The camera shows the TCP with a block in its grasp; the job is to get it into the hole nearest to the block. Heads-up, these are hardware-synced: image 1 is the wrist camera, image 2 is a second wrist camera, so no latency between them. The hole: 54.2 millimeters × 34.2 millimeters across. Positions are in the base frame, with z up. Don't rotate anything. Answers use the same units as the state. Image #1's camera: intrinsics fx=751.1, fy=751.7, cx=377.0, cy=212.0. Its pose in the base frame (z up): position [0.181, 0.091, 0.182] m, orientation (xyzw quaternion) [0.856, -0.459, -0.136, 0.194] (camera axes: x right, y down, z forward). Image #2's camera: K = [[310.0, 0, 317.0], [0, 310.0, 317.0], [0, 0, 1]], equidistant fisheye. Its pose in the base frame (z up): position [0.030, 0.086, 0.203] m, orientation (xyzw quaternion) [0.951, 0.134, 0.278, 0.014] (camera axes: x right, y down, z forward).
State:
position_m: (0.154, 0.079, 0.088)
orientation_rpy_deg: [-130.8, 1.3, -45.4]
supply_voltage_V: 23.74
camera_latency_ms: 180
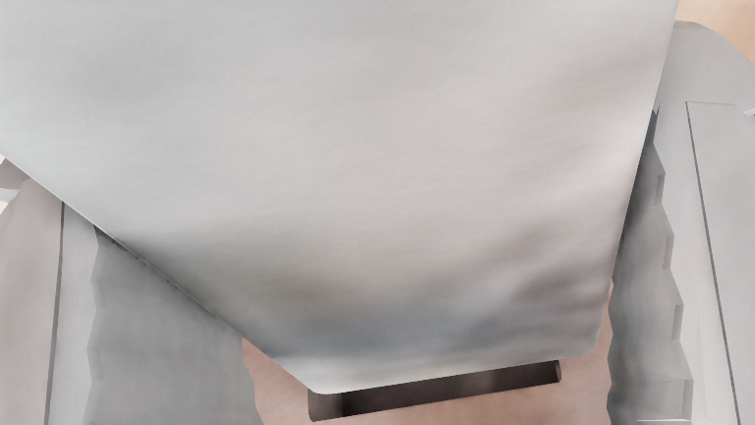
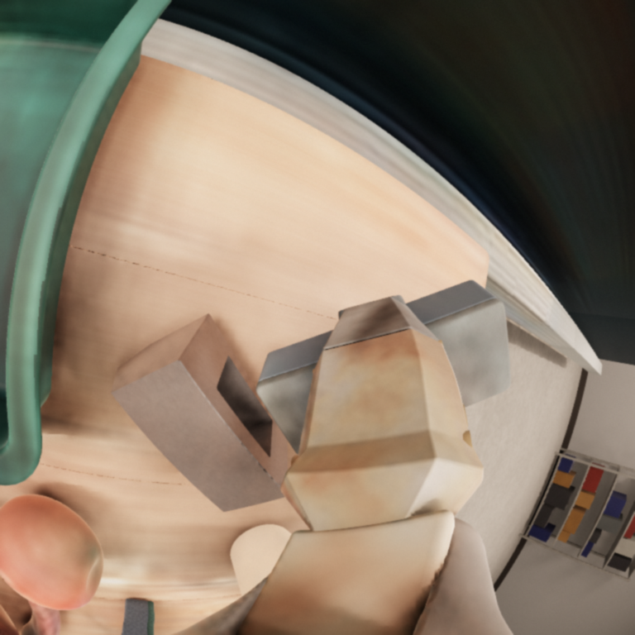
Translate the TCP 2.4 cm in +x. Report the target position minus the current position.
(0.024, 0.000, 0.000)
